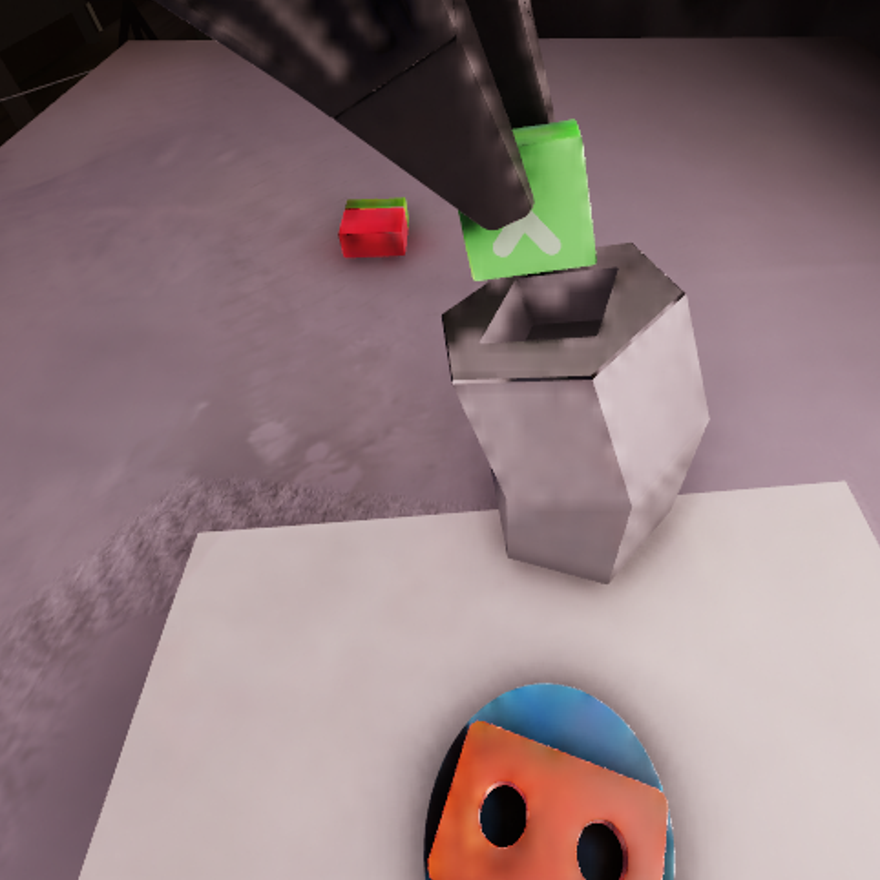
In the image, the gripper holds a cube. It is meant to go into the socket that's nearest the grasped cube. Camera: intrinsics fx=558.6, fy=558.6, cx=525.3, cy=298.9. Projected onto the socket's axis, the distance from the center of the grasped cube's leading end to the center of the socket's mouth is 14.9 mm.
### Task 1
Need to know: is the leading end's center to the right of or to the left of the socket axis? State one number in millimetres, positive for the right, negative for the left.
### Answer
0.3
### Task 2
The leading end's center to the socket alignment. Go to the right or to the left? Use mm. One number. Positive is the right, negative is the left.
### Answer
-0.3
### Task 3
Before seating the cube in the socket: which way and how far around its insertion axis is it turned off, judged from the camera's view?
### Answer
counterclockwise 17°
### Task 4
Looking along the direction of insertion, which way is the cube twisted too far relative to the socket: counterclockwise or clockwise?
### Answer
counterclockwise
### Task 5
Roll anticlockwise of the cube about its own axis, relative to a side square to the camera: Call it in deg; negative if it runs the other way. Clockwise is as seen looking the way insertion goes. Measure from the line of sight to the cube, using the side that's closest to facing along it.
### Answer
-5
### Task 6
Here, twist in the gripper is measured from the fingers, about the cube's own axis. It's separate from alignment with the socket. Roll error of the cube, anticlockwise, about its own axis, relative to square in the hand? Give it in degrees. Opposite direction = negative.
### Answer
13
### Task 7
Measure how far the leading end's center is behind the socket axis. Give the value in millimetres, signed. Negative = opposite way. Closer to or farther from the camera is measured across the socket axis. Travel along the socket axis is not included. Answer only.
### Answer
-0.5
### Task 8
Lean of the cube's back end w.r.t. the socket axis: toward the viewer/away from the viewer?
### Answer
away
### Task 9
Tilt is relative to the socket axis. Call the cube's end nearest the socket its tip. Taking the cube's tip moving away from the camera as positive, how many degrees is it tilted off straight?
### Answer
-5°
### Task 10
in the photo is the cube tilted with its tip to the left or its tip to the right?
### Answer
left
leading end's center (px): [536, 252]
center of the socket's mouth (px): [551, 303]
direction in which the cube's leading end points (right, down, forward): [0.16, 0.90, 0.41]
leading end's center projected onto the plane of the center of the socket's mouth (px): [553, 304]
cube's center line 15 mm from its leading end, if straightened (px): [516, 194]
